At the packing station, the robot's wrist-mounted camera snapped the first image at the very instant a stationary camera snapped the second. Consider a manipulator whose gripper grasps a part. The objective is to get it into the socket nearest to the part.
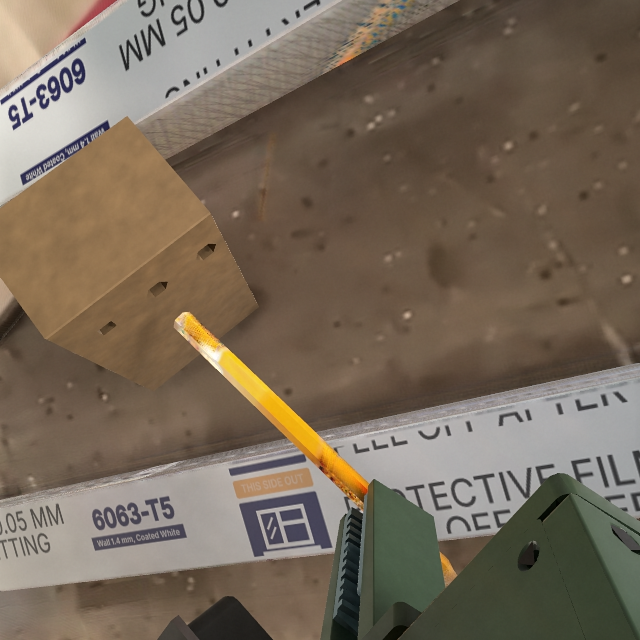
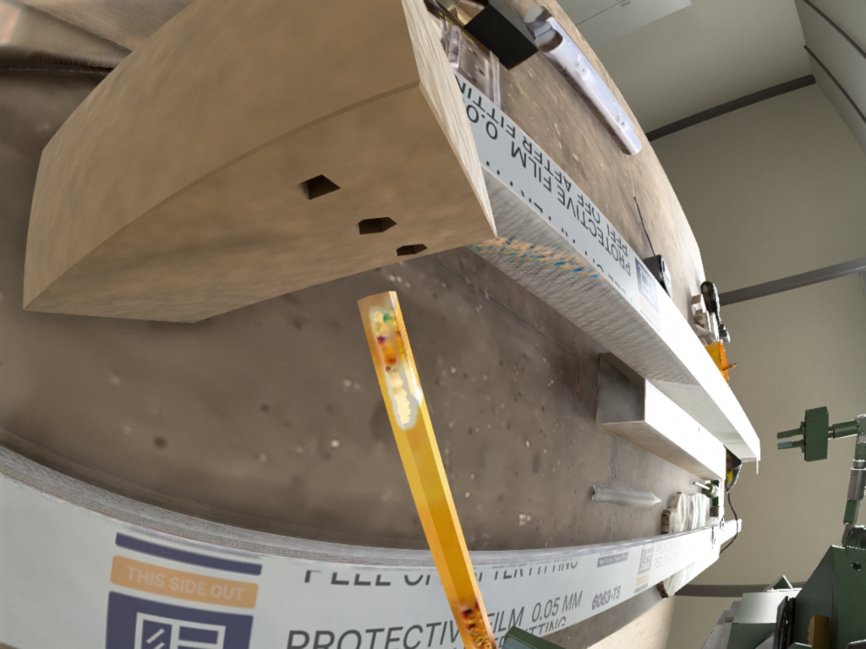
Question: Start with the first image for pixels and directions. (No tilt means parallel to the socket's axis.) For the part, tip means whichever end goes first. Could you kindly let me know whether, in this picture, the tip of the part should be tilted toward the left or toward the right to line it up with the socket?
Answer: The tip should be tilted toward the right.

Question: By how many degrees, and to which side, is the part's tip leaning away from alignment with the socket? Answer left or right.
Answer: 7 degrees, left

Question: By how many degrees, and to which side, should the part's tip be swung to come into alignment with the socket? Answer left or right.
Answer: 7 degrees, right

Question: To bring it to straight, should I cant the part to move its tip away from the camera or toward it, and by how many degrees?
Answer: Tip toward the camera, 3°

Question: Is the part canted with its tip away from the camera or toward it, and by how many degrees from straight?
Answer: Tip away from the camera, 3°

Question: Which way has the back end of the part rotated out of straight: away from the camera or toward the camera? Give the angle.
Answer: Toward the camera, 3°

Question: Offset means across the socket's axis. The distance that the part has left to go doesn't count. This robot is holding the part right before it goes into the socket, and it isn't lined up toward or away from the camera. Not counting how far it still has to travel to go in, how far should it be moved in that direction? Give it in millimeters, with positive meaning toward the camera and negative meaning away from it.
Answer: +1.8 mm

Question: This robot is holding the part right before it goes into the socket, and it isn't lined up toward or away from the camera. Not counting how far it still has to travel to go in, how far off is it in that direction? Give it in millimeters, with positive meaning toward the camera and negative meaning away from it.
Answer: -1.8 mm

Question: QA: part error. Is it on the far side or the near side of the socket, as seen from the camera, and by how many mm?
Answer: Far side, 1.8 mm
